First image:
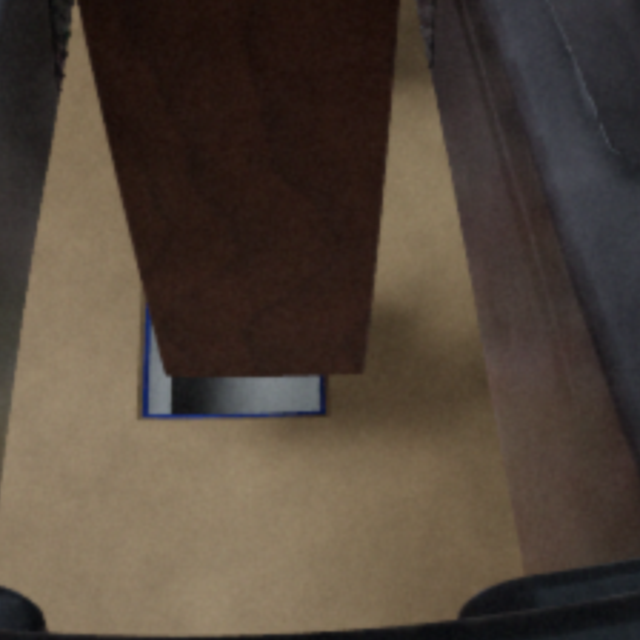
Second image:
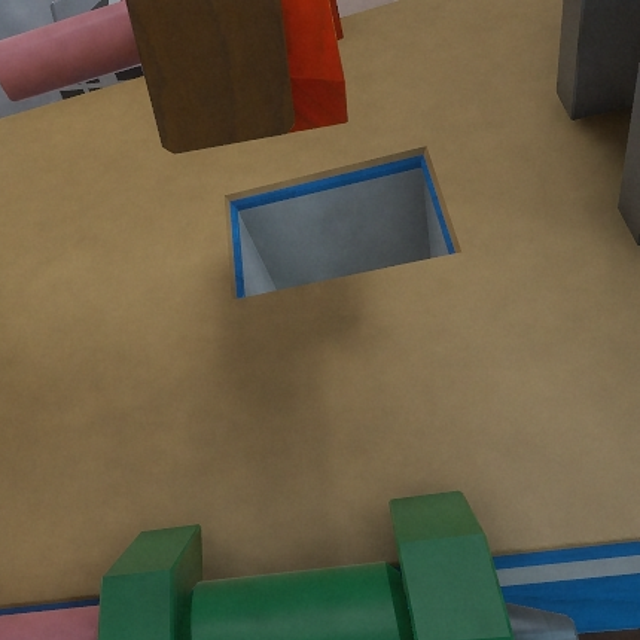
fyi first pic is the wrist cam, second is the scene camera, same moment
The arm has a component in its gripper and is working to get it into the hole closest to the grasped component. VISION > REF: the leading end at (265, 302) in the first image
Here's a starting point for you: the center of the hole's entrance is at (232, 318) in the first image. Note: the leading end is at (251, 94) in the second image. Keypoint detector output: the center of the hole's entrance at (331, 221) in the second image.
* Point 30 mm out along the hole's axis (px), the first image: (219, 254)
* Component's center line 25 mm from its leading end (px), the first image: (260, 221)
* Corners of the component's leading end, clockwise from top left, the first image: (177, 227), (355, 224), (362, 377), (168, 379)
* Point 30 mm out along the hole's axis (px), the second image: (296, 48)
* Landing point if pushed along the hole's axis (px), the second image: (292, 253)
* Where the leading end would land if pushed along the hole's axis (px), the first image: (273, 357)
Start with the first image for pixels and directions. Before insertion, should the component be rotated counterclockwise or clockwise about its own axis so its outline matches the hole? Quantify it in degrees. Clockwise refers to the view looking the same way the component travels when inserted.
1° counterclockwise
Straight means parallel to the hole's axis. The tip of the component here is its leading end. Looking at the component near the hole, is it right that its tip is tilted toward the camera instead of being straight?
Yes
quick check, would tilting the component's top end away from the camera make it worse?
yes
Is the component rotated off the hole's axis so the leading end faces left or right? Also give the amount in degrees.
1° left
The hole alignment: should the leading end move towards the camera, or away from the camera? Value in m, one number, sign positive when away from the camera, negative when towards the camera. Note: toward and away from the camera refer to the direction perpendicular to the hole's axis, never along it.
0.0070
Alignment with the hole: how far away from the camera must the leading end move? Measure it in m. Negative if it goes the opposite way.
0.0070
